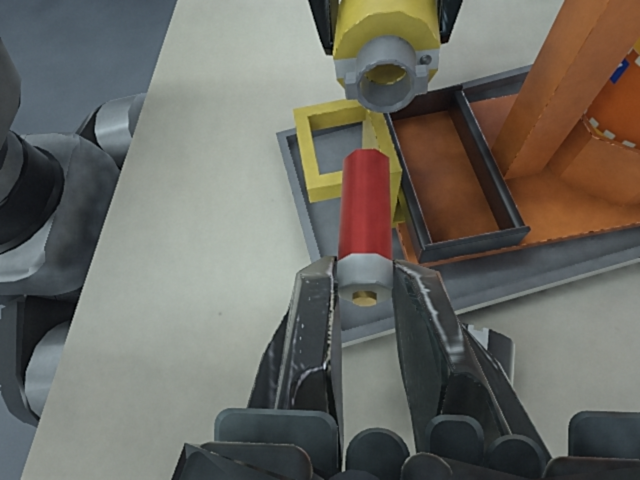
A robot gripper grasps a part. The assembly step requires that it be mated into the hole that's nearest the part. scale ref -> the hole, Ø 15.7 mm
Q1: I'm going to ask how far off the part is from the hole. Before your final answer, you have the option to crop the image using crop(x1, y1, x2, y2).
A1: crop(190, 0, 510, 320)
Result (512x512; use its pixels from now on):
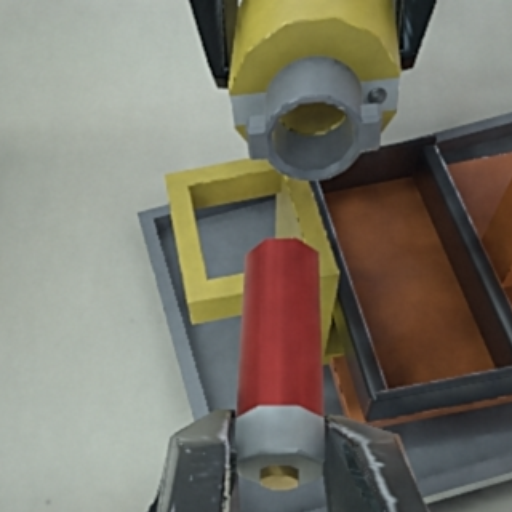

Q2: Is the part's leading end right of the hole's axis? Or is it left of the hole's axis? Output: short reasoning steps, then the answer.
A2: Leading end at [282, 260], hole at [312, 141]
Gap along the axis ≈ 21.5 mm
Pushed straight in, it lands at [285, 183]
Its miss has a component of 26.6 px left
Scale that way ≈ 4.95 px/mm
Offset = 26.6 / 4.95 = 5.4 mm
Final answer: Left

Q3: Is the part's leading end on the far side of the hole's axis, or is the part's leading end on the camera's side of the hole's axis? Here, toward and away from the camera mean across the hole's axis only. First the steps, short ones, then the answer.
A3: Leading end at [282, 260], hole at [312, 141]
Gap along the axis ≈ 21.5 mm
Pushed straight in, it lands at [285, 183]
Its miss has a component of 41.2 px away from the camera
Scale that way ≈ 3.99 px/mm
Offset = 41.2 / 3.99 = 10.3 mm
Final answer: Far side

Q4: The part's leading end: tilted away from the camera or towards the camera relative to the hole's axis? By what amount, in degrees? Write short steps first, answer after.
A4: If it were straight, the part would be seen about 48° from end-on
It's seen about 48° from end-on
Its back end leans 48 - 48 = 0°
Final answer: 0°

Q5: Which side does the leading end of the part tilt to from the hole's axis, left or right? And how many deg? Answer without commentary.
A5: Left, 1°
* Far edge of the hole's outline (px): [311, 175]
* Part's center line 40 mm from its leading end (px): [279, 448]
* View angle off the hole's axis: 38°
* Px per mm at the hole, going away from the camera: 4.3
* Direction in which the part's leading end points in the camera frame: [0.07, -0.86, 0.51]
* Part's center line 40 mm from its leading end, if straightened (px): [275, 449]
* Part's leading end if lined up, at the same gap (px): [312, 221]
